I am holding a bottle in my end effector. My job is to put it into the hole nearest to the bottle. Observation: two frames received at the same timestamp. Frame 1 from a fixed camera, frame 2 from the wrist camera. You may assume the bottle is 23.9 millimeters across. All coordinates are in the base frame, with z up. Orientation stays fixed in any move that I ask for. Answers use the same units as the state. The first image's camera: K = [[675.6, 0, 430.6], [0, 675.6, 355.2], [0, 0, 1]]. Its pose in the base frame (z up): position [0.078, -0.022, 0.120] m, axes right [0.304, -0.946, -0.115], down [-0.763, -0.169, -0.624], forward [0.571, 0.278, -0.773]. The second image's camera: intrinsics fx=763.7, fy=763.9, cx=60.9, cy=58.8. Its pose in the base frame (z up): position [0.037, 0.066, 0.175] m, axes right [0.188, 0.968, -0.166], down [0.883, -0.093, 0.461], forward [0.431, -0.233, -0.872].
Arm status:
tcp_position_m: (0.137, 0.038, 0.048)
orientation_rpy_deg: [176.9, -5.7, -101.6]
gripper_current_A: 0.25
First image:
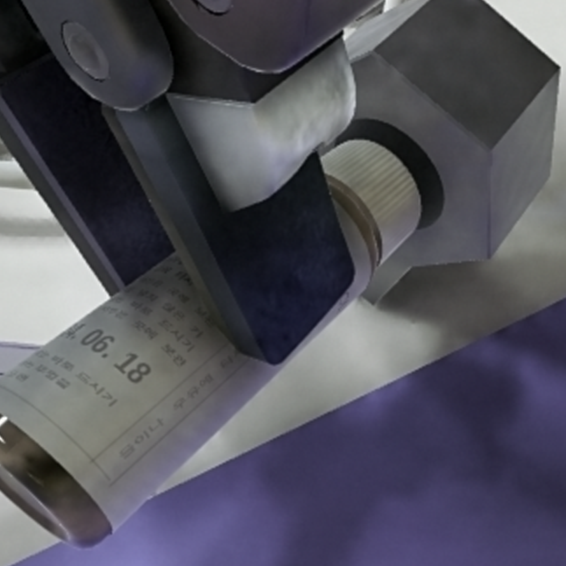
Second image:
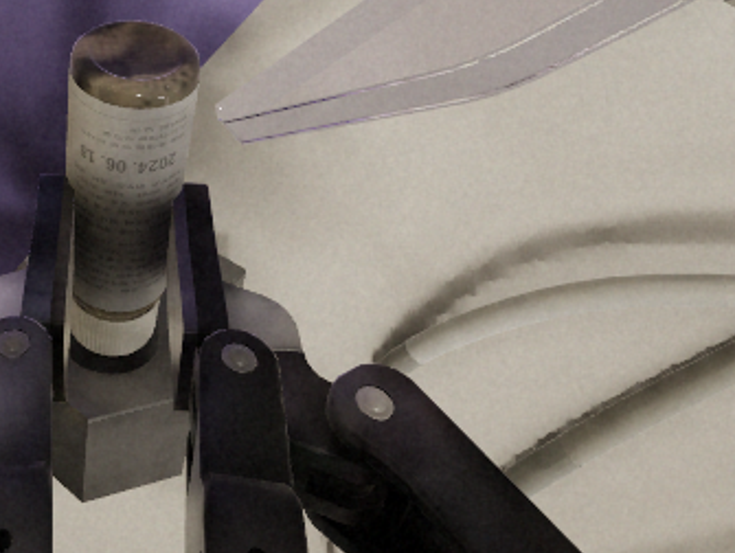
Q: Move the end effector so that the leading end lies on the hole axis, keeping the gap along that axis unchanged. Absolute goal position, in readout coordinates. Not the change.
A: (0.137, 0.038, 0.048)
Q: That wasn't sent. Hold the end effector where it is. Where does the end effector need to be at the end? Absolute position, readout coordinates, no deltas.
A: (0.137, 0.038, 0.048)
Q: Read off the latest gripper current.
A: 0.25 A
